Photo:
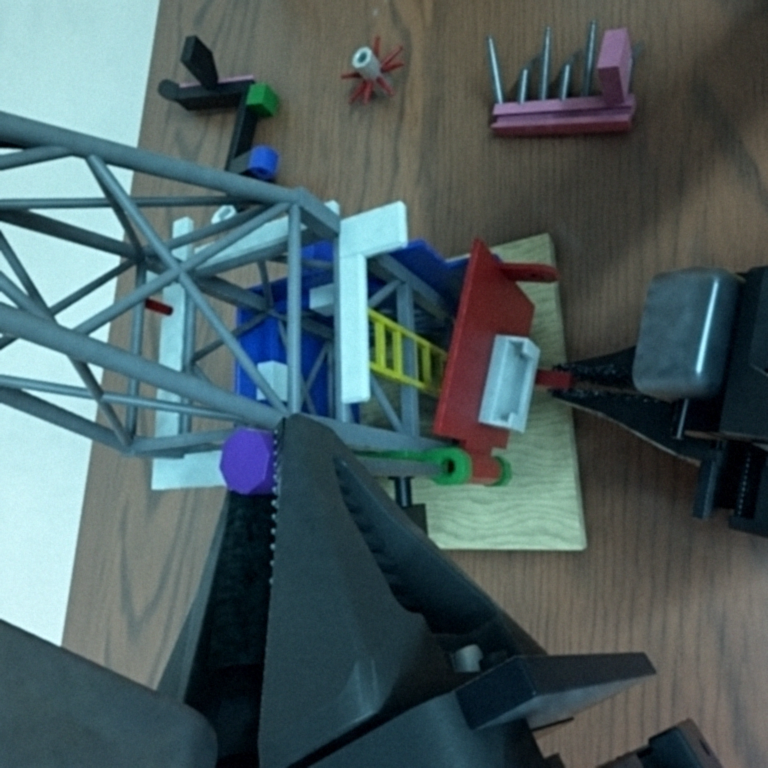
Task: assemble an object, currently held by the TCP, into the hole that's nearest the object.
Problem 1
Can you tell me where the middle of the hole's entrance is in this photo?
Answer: (446, 466)

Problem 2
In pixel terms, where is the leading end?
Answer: (439, 469)

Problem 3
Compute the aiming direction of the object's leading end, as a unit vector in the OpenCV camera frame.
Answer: [0.48, 0.15, 0.87]

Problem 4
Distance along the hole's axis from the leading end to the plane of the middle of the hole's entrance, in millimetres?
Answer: 2.0 mm

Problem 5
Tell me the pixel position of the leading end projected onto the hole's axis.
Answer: (444, 466)

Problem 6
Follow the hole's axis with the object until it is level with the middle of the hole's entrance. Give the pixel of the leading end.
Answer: (441, 470)

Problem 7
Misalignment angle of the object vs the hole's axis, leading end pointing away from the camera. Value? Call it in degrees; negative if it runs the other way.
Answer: 0.7

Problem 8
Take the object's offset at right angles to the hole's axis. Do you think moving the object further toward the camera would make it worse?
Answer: No

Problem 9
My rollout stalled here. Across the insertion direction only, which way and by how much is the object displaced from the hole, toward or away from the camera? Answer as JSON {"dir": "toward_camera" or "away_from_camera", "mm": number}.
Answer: {"dir": "away_from_camera", "mm": 1.9}

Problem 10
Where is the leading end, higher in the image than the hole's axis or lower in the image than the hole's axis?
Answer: lower

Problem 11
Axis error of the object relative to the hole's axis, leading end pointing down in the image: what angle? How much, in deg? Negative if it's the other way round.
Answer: -1.0

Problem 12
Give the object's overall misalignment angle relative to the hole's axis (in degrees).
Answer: 1.2
